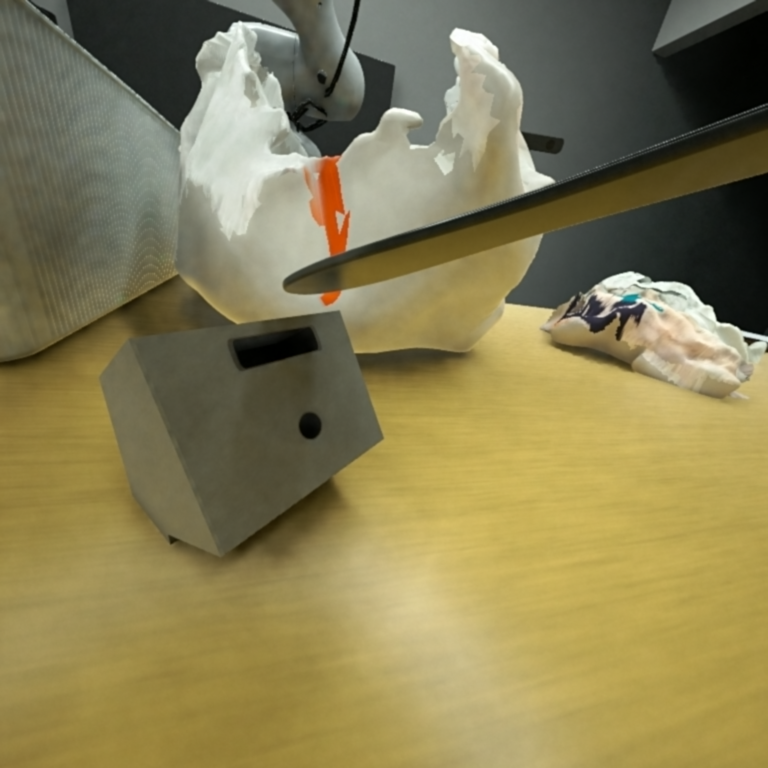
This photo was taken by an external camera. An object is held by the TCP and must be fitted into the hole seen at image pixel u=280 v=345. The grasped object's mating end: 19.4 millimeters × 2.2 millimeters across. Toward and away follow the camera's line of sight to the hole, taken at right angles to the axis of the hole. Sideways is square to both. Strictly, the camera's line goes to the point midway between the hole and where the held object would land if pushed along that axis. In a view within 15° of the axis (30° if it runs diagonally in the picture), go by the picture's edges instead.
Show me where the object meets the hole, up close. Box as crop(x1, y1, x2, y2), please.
crop(200, 120, 600, 520)
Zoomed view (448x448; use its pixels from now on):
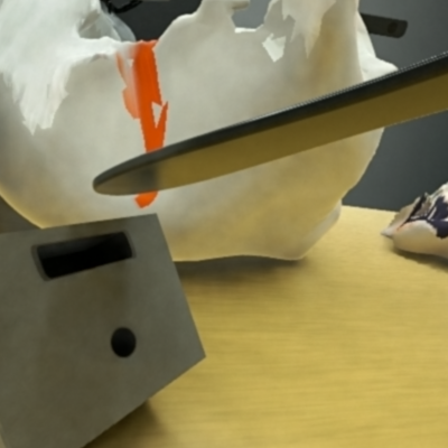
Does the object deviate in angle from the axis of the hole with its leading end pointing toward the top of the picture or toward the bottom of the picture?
Up
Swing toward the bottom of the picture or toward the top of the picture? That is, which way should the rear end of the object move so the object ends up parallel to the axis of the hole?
Up
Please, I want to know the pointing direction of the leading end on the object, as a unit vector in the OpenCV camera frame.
[-0.78, 0.00, 0.62]
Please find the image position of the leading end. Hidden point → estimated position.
(104, 191)
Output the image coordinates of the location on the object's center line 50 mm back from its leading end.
(293, 132)
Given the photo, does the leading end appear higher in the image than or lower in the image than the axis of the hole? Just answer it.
Higher
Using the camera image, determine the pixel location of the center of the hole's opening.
(90, 252)
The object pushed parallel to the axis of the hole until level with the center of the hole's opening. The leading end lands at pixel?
(103, 191)
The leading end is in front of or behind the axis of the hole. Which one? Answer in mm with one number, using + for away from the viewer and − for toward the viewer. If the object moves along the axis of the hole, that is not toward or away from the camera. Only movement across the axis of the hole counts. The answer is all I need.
14
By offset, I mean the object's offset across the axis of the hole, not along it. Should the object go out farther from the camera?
No
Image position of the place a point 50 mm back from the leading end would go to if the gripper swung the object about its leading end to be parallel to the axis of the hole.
(283, 69)
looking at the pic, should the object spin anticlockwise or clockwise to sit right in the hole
anticlockwise
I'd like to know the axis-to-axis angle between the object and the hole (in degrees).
11.1 deg
